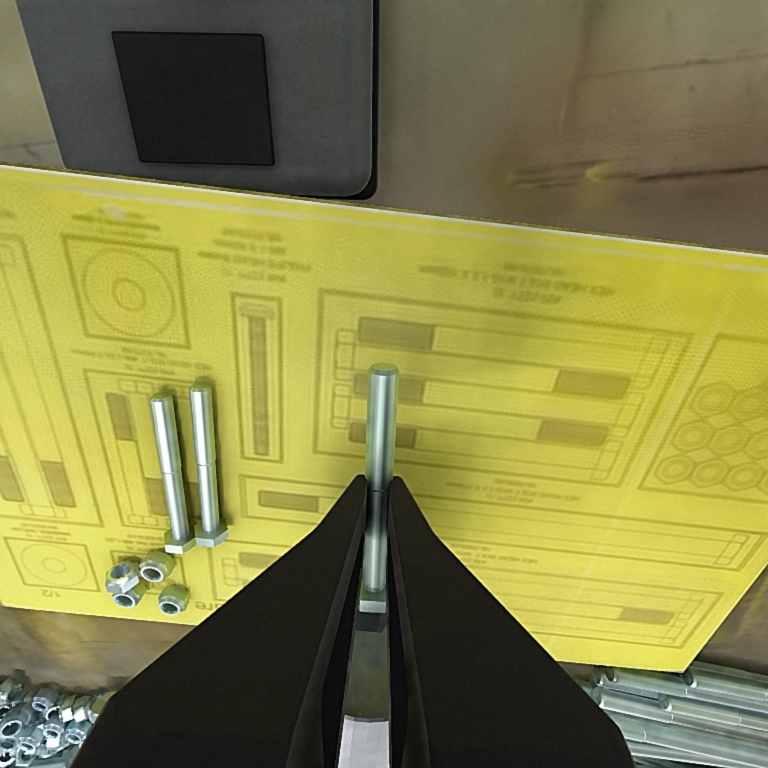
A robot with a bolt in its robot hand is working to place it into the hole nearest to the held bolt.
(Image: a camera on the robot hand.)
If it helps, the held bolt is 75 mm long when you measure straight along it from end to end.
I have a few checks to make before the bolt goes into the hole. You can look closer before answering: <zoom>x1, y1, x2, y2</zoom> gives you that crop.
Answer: <zoom>260, 420, 490, 650</zoom>
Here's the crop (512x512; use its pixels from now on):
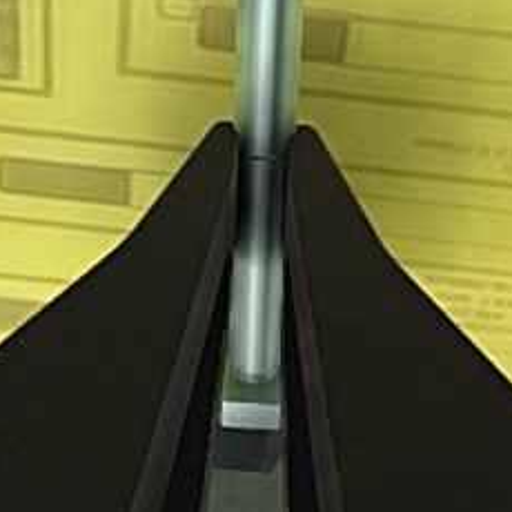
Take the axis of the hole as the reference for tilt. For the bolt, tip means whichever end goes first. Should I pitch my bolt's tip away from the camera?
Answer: Yes.
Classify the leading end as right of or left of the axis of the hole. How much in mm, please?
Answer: right, 0.6 mm
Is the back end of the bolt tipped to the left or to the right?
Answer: left
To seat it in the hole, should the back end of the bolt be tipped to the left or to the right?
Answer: right
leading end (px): [252, 390]
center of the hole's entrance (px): [244, 421]
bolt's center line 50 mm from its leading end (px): [266, 82]
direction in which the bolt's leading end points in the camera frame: [-0.04, 0.93, 0.37]
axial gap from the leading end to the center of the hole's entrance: 6.6 mm
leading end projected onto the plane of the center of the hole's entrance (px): [249, 420]
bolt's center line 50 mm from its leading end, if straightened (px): [289, 104]
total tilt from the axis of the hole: 6°
